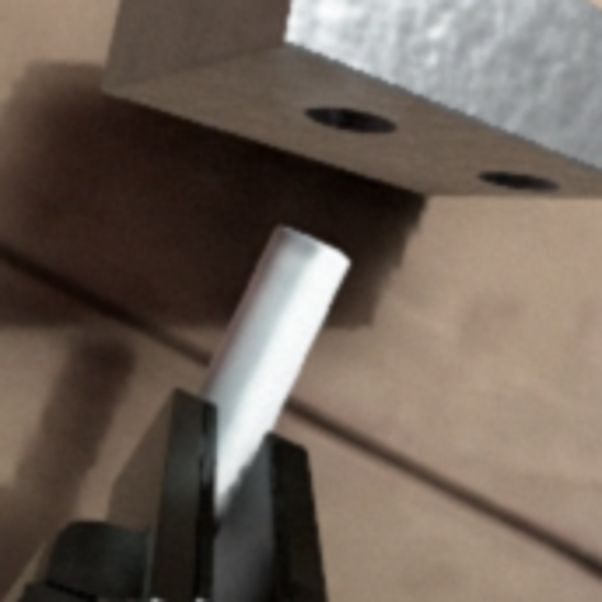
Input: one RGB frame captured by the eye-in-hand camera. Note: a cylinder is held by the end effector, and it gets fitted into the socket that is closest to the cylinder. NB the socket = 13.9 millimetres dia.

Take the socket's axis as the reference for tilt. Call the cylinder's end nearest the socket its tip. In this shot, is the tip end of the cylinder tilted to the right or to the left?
It's tilted to the right.
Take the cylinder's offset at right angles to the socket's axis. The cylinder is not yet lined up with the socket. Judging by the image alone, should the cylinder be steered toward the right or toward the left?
Toward the right
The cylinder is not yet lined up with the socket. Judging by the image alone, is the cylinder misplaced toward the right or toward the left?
Toward the left
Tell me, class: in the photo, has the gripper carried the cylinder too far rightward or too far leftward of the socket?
It has carried it too far leftward.
